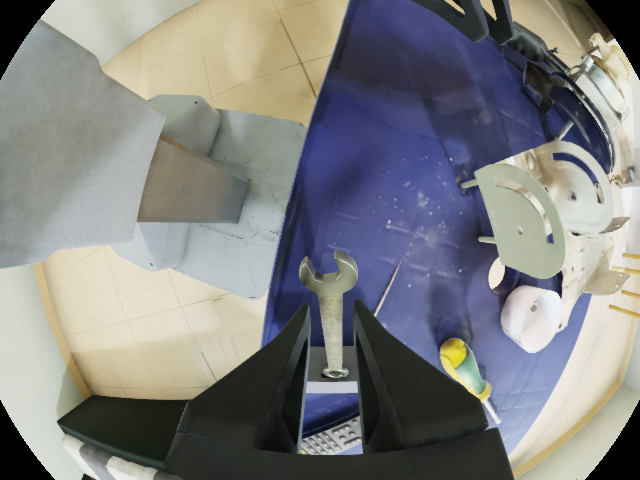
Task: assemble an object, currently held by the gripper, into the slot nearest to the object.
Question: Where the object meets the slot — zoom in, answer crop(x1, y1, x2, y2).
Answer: crop(290, 320, 390, 420)
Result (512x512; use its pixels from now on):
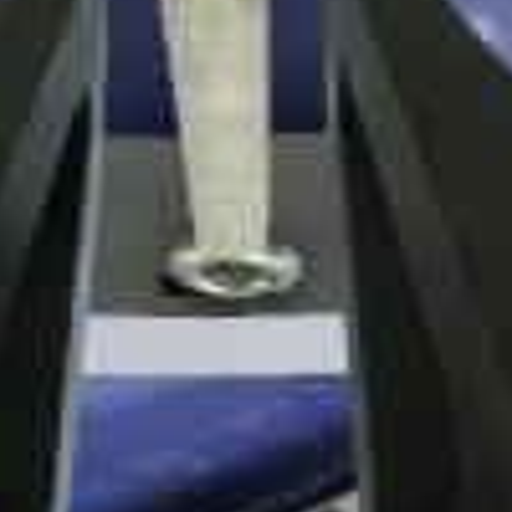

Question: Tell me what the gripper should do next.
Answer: Swing the object's tail end 10 deg away from the camera, pivoting on its leading end. Roll it 2 deg counterclockwise, as seen from its tail end. Move the object 1.9 mm left and 2.2 mm away from the camera. Then push it straight in.
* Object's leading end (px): (235, 287)
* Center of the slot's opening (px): (222, 283)
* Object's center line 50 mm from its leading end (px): (224, 143)
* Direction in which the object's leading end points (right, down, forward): [0.08, 0.78, 0.62]
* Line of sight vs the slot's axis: 29 deg
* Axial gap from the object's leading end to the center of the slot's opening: 2.4 mm
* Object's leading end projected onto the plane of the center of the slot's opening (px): (235, 295)
